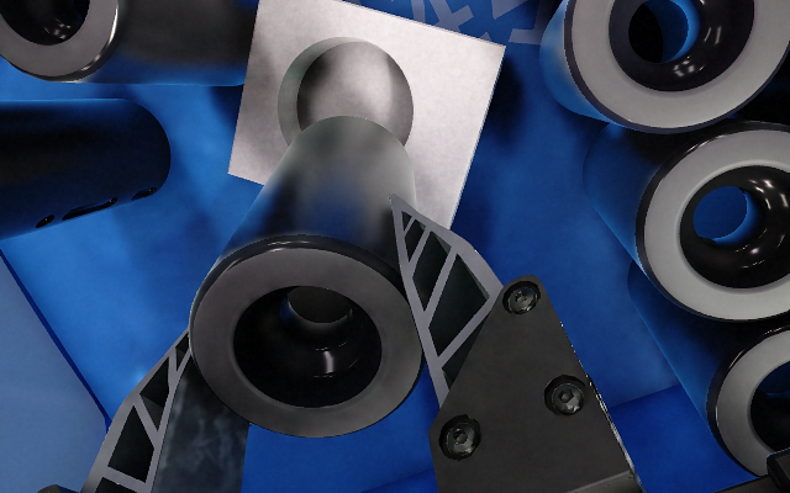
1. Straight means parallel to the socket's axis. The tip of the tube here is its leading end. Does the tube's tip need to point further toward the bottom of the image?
Yes
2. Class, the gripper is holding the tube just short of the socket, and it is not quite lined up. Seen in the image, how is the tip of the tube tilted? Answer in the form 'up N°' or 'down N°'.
up 12.9°
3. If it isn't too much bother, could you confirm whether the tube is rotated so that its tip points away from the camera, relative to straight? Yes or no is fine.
Yes
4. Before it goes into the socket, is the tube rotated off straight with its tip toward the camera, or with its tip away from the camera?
It's rotated with its tip away from the camera.
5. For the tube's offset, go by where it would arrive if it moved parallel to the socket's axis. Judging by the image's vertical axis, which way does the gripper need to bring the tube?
Up
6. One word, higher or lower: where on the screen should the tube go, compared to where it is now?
higher
